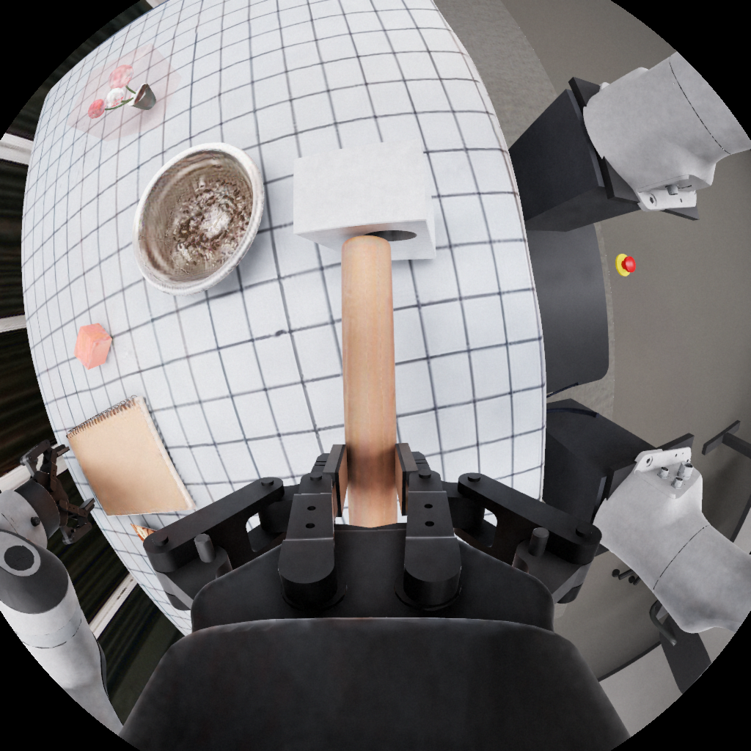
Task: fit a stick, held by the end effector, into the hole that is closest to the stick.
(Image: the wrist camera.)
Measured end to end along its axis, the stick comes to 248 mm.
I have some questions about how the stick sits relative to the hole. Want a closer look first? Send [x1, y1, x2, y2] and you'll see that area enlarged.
[240, 150, 490, 400]
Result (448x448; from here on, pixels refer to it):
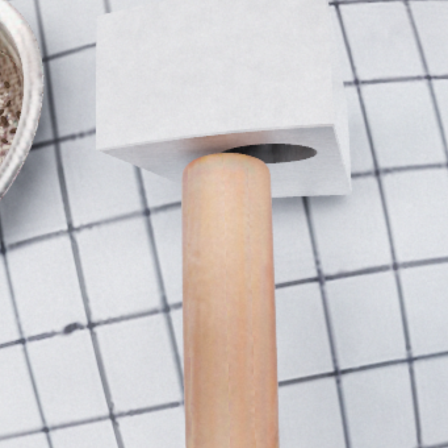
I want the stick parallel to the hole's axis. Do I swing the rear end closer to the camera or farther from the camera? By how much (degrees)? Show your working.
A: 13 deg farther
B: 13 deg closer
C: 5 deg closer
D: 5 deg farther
If it were straight, the stick would be seen about 78° from end-on
It's seen about 65° from end-on
Its rear end leans 78 - 65 = 13° closer to the camera, so its leading end points farther from the camera
=> A
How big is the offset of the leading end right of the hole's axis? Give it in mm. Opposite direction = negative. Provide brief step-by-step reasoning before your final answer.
Leading end at (225, 166), hole at (267, 154)
Gap along the axis ≈ 3.1 mm
Pushed straight in, it lands at (225, 156)
Its miss has a component of 42.9 px left
Scale that way ≈ 3.26 px/mm
Offset = 42.9 / 3.26 = 13.2 mm
=> -13.2
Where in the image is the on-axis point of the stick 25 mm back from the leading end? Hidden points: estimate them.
(226, 241)
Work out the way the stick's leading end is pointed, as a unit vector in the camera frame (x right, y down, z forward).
[-0.03, -1.00, -0.01]
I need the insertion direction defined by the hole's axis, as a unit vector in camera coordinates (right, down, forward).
[-0.03, -0.97, -0.23]
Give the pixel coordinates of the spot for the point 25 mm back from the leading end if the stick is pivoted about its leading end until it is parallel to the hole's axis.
(228, 245)
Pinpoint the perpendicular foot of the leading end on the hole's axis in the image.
(268, 163)
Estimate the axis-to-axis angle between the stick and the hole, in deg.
13
